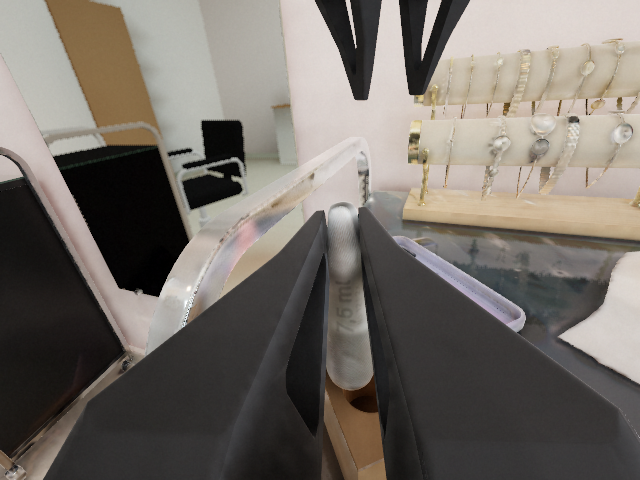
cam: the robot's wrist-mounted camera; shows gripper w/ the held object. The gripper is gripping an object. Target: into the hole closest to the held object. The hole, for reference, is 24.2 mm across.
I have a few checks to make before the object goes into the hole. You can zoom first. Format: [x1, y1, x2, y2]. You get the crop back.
[210, 170, 520, 480]
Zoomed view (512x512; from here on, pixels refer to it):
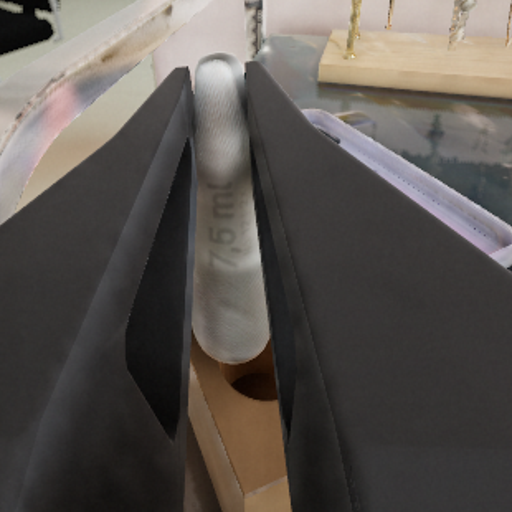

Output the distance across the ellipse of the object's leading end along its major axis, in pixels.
73 px

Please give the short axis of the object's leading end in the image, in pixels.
68 px

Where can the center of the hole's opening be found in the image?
(262, 357)

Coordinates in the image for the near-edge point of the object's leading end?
(232, 367)

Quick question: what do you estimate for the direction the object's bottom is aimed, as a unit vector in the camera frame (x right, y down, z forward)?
[0.10, 0.82, 0.56]

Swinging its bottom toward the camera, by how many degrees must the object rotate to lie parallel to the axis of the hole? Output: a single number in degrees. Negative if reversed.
+7

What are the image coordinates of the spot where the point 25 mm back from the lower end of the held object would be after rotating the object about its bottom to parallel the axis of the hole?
(229, 267)

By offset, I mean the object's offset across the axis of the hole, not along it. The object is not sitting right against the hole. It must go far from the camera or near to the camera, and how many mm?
Near to the camera, by 7.0 mm.

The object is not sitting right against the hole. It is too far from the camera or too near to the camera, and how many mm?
Too far from the camera, by 7.0 mm.

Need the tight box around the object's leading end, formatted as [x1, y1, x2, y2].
[196, 298, 269, 366]

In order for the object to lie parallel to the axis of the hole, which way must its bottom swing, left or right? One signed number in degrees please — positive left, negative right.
0

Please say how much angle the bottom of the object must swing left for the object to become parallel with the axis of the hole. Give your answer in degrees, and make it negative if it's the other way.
0

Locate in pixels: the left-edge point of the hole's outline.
(217, 355)

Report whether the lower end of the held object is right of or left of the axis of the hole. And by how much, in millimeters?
Left, 8.1 mm

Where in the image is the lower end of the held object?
(232, 330)

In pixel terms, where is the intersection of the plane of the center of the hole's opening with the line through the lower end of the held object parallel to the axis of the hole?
(232, 333)
